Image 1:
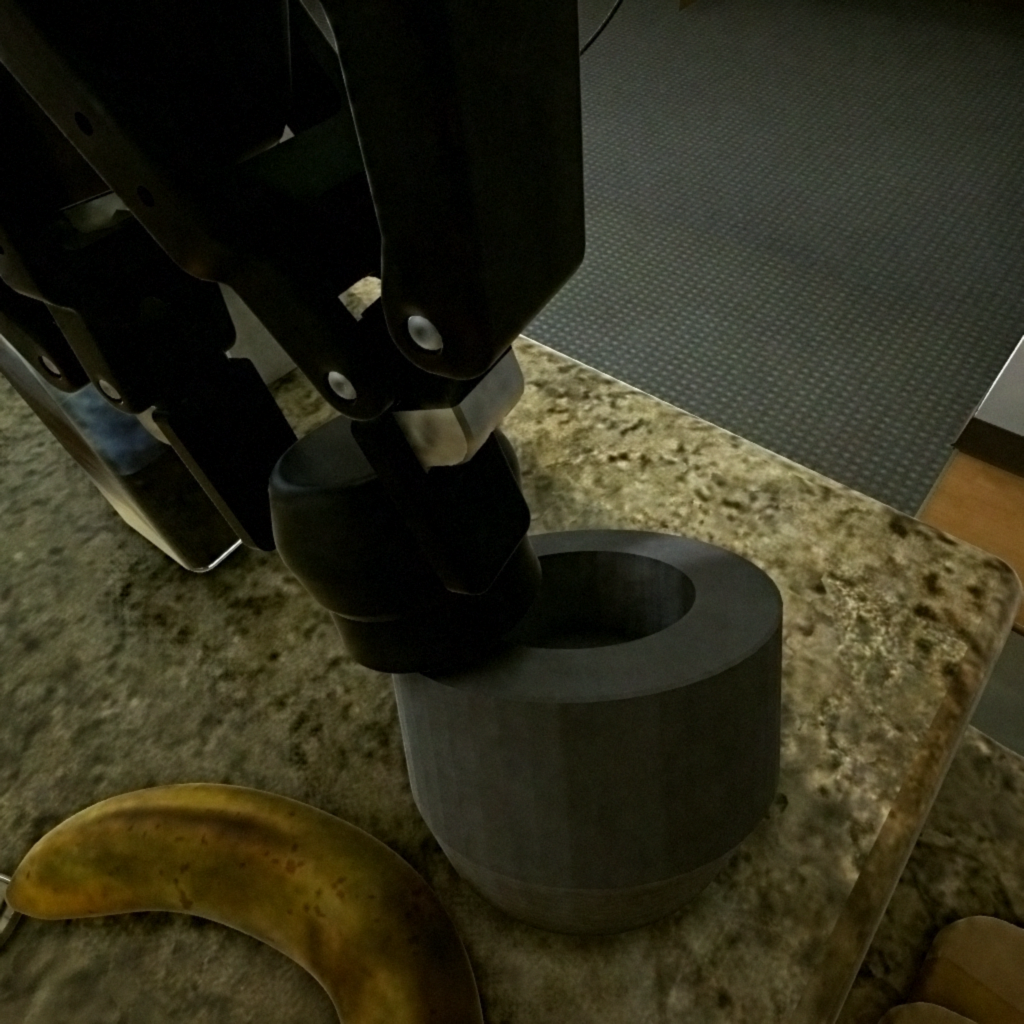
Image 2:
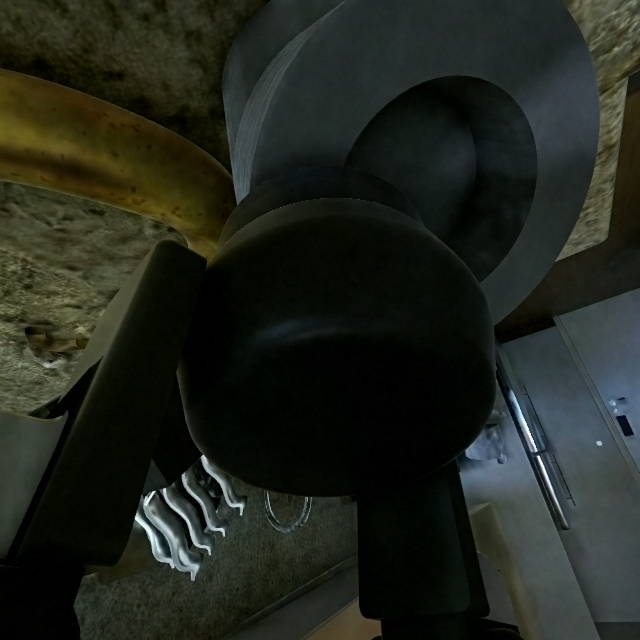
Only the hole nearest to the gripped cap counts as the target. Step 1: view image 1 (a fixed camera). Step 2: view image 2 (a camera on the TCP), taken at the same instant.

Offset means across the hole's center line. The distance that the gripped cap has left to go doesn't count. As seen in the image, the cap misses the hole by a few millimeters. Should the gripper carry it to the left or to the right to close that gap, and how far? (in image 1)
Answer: To the right, 32.2 mm

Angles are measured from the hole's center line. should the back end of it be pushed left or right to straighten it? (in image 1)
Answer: right

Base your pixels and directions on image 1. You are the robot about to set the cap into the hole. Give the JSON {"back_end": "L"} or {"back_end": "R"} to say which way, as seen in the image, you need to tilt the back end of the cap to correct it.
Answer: {"back_end": "R"}

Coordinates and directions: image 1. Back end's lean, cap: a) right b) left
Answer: b

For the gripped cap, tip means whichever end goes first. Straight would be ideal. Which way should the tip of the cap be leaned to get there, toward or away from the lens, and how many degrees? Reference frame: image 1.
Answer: Toward the lens, 13°

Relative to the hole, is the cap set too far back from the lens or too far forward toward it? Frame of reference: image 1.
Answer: Too far forward toward the lens, 11.6 mm.

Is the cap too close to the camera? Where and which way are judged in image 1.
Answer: Yes.

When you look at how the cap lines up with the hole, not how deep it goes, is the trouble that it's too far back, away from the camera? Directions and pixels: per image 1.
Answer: No
